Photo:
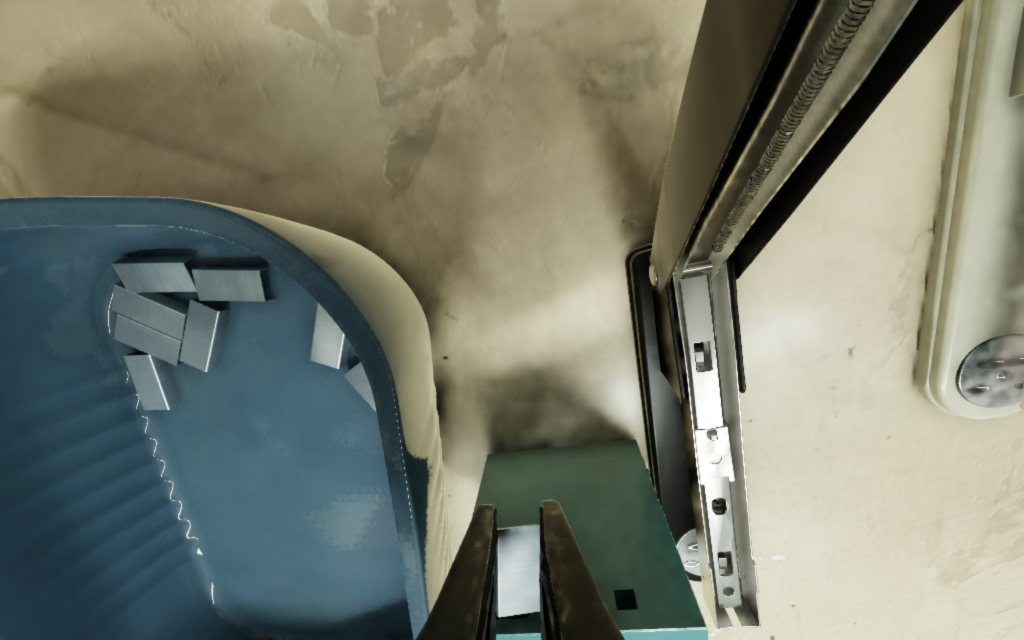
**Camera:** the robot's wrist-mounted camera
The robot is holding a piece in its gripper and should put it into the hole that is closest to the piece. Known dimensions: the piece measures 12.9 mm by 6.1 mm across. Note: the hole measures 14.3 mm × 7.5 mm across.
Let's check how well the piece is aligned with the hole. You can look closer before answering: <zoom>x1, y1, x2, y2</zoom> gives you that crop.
<zoom>410, 470, 580, 640</zoom>
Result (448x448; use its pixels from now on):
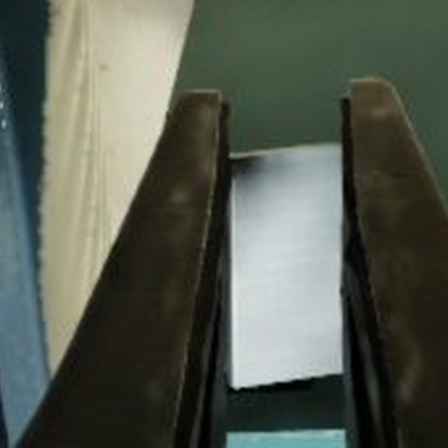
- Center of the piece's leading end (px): (289, 349)
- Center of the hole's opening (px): (247, 355)
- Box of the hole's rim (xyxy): [174, 317, 317, 396]
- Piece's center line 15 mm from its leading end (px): (289, 226)
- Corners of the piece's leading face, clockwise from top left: (222, 330), (345, 312), (359, 369), (228, 389)
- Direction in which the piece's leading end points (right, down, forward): [0.01, 0.97, 0.24]
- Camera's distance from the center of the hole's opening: 12.9 cm
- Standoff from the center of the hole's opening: 3.1 mm
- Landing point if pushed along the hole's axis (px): (295, 372)
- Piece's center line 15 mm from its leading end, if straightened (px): (262, 233)
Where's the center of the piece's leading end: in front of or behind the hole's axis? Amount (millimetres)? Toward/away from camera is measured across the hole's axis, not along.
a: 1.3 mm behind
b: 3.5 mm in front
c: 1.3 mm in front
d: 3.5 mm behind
b
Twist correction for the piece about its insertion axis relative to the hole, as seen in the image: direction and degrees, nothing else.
clockwise 14°
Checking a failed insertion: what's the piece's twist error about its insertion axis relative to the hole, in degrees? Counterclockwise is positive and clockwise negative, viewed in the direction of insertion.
14°
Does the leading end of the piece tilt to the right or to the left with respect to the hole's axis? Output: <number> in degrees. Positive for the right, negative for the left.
-10
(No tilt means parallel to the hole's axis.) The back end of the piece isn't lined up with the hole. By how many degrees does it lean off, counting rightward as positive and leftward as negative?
+10°
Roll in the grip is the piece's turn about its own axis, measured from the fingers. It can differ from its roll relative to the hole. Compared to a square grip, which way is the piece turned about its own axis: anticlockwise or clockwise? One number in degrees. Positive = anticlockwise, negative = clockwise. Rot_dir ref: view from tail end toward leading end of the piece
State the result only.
+9
